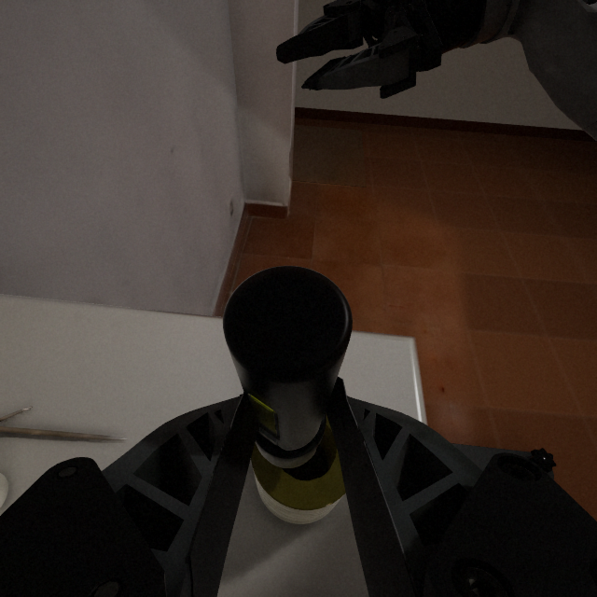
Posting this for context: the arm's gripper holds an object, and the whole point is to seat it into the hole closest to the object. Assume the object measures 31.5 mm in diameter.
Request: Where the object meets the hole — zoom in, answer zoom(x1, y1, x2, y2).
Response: zoom(80, 210, 390, 520)
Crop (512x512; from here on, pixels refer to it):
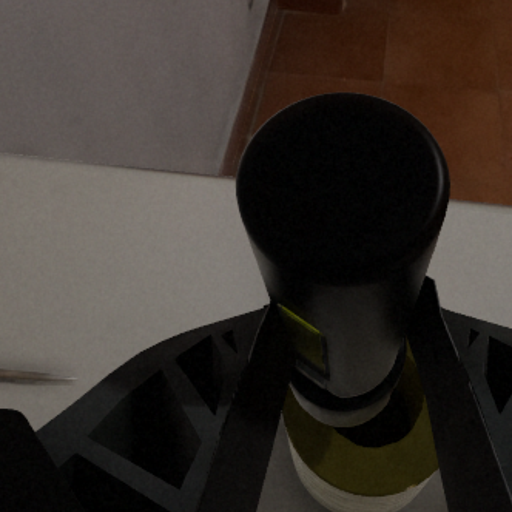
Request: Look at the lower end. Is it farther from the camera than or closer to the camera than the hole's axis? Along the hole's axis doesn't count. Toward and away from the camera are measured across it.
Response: closer
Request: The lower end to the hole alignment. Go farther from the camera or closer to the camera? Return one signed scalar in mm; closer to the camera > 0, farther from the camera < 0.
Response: -1.5
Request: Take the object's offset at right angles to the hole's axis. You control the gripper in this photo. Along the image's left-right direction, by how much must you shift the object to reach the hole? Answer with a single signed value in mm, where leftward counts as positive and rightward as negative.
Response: -9.7 mm
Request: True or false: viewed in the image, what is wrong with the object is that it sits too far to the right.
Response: False
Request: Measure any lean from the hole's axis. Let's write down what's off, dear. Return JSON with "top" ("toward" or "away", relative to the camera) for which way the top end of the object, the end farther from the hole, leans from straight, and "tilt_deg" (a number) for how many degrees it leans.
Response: {"top": "toward", "tilt_deg": 7}
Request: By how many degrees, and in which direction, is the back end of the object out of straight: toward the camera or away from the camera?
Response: 7°, toward the camera
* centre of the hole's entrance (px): [372, 391]
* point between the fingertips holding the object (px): [344, 289]
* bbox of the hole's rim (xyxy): [321, 340, 423, 447]
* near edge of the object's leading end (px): [335, 427]
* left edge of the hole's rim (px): [322, 382]
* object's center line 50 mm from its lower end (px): [343, 326]
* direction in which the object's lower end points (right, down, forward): [-0.02, 0.53, 0.85]
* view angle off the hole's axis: 16°
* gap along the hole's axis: 20.5 mm
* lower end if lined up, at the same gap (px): [376, 371]
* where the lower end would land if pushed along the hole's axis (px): [342, 391]
